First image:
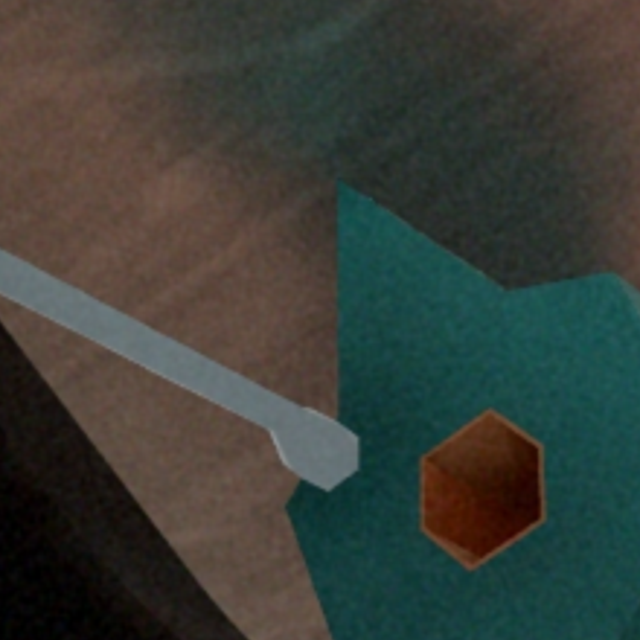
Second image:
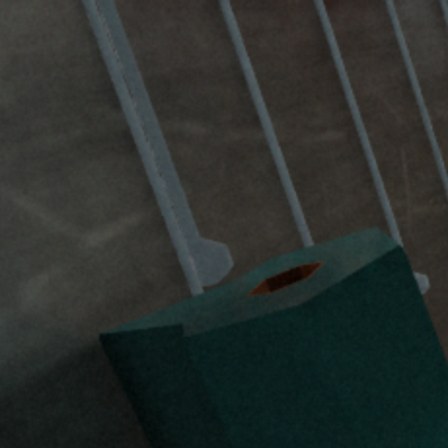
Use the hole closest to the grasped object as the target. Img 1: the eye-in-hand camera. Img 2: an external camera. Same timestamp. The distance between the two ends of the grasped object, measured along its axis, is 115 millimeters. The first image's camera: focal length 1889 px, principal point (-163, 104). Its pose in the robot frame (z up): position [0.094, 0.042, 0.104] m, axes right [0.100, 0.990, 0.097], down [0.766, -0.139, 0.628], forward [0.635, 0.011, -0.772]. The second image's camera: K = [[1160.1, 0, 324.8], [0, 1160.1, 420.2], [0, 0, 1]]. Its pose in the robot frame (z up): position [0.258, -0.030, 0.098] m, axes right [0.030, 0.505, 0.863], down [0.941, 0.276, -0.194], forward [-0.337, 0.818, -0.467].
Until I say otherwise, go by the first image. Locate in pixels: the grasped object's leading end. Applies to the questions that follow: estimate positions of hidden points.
(343, 462)
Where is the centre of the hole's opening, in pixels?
(480, 488)
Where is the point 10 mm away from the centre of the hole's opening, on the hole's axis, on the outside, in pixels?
(382, 429)
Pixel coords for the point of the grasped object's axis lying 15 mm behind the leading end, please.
(196, 387)
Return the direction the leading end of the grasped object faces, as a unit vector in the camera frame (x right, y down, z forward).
[0.75, 0.41, 0.52]
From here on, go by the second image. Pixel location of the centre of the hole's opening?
(285, 278)
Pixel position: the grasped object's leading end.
(218, 280)
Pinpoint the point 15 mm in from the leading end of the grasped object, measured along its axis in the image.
(174, 161)
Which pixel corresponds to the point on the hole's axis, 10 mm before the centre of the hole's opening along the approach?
(253, 203)
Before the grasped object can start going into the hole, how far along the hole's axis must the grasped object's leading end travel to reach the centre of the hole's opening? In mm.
3.6 mm
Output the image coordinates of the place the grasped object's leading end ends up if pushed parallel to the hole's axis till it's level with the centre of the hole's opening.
(230, 308)
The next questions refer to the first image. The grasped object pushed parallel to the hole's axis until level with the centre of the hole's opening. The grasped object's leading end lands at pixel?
(378, 481)
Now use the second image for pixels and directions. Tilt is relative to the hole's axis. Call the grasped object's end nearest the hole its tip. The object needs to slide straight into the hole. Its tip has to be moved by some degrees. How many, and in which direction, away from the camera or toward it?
1.8 degrees, toward the camera.
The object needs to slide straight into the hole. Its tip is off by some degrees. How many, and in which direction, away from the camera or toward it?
1.8 degrees, away from the camera.
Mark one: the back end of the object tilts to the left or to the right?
right
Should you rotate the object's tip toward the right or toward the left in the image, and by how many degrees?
Toward the right, 3.8°
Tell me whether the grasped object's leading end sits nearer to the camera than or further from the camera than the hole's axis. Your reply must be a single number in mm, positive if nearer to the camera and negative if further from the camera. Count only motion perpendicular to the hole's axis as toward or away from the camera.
+3.1
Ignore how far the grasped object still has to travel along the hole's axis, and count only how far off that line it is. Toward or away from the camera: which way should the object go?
Away from the camera
